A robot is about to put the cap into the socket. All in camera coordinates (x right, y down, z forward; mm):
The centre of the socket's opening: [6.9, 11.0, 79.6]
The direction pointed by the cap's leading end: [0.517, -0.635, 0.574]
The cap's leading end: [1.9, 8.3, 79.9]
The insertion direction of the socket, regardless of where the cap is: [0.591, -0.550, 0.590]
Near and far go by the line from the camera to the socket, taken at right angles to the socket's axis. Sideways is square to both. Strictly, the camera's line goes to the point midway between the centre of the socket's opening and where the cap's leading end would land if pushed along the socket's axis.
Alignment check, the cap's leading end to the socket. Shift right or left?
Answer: right
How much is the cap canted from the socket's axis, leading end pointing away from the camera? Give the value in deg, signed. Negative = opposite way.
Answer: -1.8
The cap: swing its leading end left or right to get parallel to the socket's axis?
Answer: right
